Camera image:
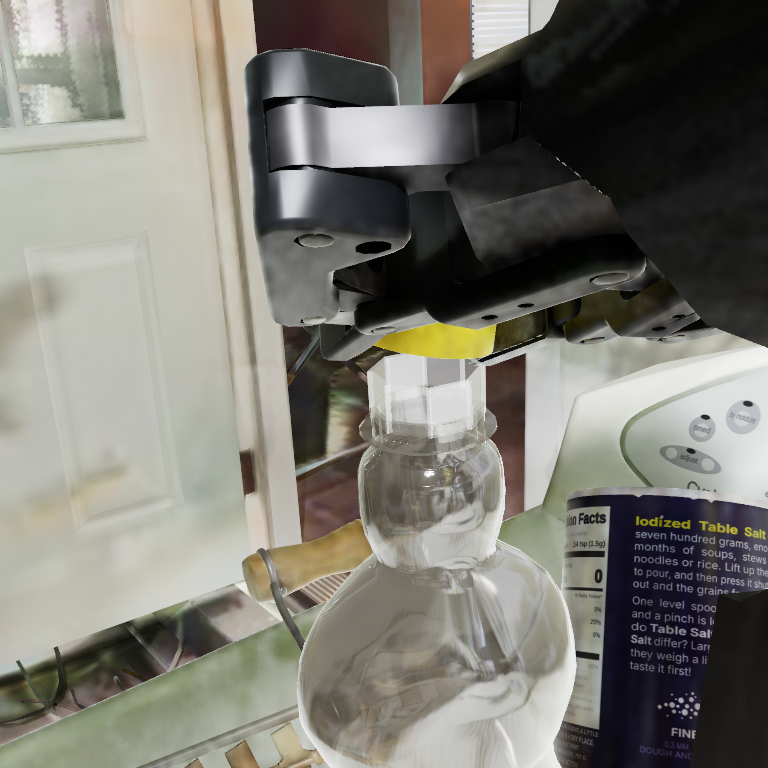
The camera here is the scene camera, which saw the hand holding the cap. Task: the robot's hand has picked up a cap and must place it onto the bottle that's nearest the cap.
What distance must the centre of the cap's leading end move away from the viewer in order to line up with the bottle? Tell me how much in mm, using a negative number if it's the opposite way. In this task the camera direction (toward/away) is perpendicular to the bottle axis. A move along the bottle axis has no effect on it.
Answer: -5.9

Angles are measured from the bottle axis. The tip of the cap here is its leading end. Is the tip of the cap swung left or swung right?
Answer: It's swung left.

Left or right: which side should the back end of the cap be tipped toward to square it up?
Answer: Left

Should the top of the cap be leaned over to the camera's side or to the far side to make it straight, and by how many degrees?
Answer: To the camera's side, 6.2 degrees.

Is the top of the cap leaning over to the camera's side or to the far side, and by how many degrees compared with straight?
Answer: To the far side, 6.2 degrees.

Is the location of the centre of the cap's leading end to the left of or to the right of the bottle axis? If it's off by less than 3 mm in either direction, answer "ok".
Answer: ok

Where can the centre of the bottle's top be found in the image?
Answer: (425, 367)

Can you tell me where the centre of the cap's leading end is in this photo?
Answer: (424, 342)

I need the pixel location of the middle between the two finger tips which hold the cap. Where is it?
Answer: (402, 328)

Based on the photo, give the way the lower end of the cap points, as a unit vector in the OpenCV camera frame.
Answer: [-0.12, 0.96, 0.25]

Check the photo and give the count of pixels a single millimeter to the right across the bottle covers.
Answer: 4.0

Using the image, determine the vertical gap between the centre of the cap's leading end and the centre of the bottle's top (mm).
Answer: 4.8

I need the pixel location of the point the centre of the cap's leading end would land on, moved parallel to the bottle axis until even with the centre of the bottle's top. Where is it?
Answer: (424, 359)
